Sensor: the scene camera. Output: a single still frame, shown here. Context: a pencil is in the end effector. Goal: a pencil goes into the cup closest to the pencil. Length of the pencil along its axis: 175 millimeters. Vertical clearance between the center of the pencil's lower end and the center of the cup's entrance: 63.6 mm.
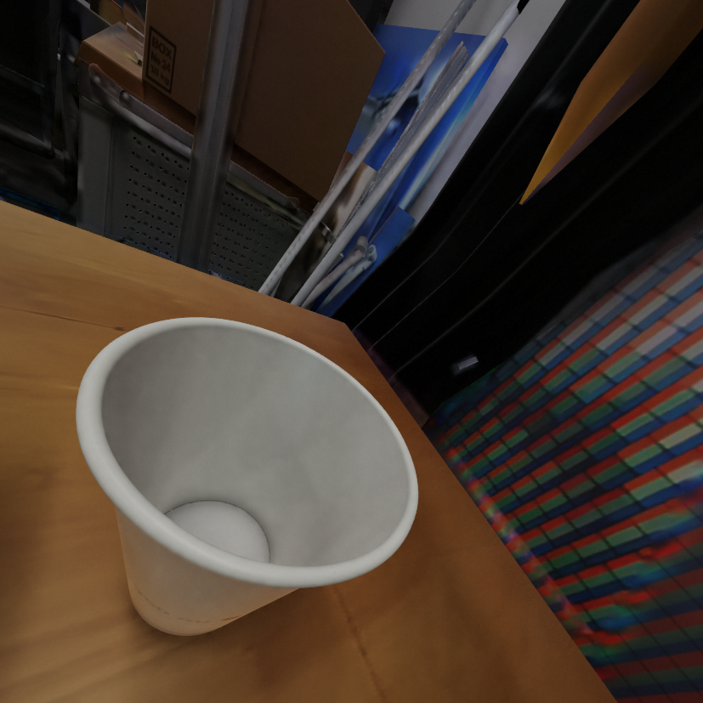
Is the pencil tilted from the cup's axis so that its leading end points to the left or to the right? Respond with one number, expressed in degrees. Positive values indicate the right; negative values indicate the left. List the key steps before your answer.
Leading end at (520, 204)
20 mm back along its center line: (653, 33)
If it were straight, that would be at (654, 34)
The difference has a component of 1.7 px to the left
At about 7.88 px/mm, that's 1.7 / 7.88 = 0.2 mm
Its back end leans asin(0.2 / 20) = 1° that way, so its leading end points to the right
So: 1
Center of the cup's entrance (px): (295, 415)
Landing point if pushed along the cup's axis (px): (334, 441)
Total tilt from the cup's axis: 1 deg
